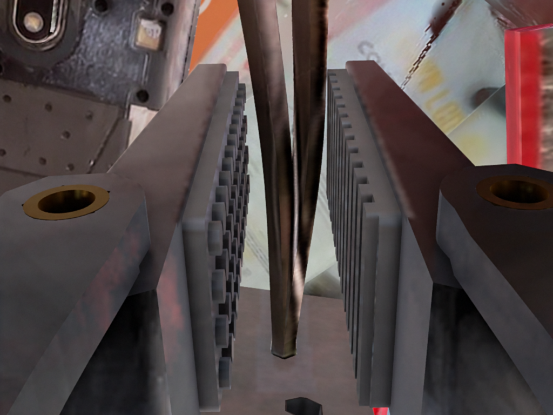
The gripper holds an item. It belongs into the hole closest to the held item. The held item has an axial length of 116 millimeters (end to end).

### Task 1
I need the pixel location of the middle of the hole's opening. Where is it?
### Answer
(303,407)

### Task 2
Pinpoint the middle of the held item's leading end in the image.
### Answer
(283,351)

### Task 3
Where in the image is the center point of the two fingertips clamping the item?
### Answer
(287,138)

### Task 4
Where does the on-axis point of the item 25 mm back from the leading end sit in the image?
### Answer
(285,238)

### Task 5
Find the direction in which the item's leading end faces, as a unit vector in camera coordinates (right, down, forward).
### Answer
[-0.01, 0.89, 0.45]

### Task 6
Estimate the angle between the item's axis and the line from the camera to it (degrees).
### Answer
51

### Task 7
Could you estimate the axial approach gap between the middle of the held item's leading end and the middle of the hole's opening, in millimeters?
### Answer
11.8

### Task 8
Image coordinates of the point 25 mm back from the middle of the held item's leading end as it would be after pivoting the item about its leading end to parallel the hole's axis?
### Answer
(303,230)

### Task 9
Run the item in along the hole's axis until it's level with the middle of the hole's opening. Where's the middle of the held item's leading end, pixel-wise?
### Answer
(275,402)

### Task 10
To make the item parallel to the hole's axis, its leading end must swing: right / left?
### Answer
left

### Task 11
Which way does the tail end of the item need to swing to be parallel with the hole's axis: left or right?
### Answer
right

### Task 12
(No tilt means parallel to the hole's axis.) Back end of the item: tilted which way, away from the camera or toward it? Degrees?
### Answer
Toward the camera, 10°
